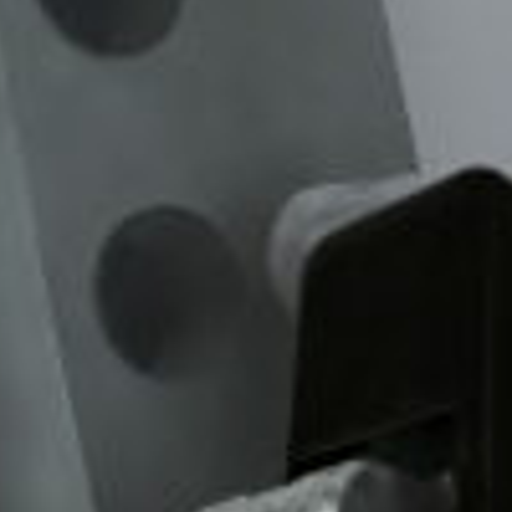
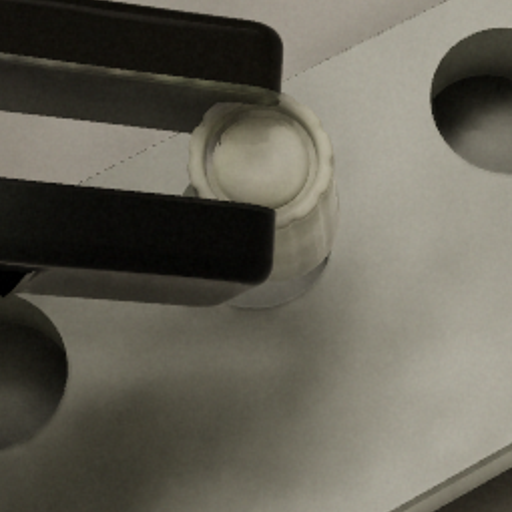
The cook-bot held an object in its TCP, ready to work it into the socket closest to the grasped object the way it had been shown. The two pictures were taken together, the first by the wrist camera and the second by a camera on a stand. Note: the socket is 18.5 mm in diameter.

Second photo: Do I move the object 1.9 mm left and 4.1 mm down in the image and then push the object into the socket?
Not yet. That move goes the wrong way. Tilt the object's rear end 3° right and 5° up in the image, pivoting on its leading end. Move the object 1.9 mm left and 4.1 mm up in the image. Then slide it straight in.

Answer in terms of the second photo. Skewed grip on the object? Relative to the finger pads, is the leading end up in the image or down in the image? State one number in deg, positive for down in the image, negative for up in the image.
+1

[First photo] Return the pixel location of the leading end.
(325, 262)

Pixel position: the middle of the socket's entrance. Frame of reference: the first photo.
(172, 293)

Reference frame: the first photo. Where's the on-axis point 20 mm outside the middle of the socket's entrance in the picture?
(281, 266)

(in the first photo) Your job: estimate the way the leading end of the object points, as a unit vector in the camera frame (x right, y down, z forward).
[-0.68, 0.11, 0.73]

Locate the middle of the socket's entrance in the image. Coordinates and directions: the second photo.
(254, 230)

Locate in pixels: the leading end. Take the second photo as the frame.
(272, 216)

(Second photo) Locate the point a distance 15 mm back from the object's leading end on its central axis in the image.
(266, 187)

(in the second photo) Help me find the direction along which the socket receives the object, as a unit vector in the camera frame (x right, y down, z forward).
[-0.15, 0.21, 0.97]

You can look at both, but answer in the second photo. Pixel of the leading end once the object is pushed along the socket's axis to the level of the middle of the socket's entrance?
(269, 265)

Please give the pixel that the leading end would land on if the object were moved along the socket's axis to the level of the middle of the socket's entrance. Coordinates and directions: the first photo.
(209, 290)
